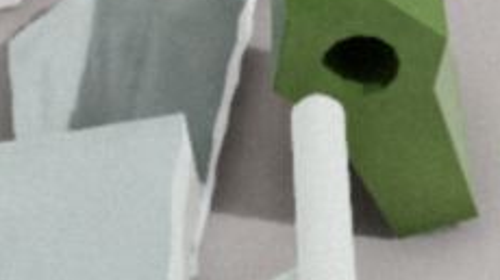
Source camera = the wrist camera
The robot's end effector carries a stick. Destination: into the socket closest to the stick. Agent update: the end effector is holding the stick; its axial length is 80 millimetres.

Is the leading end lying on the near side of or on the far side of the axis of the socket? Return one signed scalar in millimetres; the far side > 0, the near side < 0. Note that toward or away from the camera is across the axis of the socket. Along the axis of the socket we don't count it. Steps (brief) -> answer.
Leading end at (317, 103), socket at (360, 66)
Gap along the axis ≈ 5.7 mm
Pushed straight in, it lands at (315, 75)
Its miss has a component of 5.7 px to the far side
Scale that way ≈ 5.62 px/mm
Offset = 5.7 / 5.62 = 1.0 mm
Answer: 1.0

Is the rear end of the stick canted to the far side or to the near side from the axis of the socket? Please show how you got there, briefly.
Leading end at (317, 103)
20 mm back along its center line: (324, 231)
If it were straight, that would be at (322, 209)
The difference has a component of 25.0 px to the far side
At about 5.55 px/mm, that's 25.0 / 5.55 = 4.5 mm
Its rear end leans asin(4.5 / 20) = 13° that way, so its leading end points to the near side
Answer: far side
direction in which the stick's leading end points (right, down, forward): [-0.06, -0.84, 0.53]
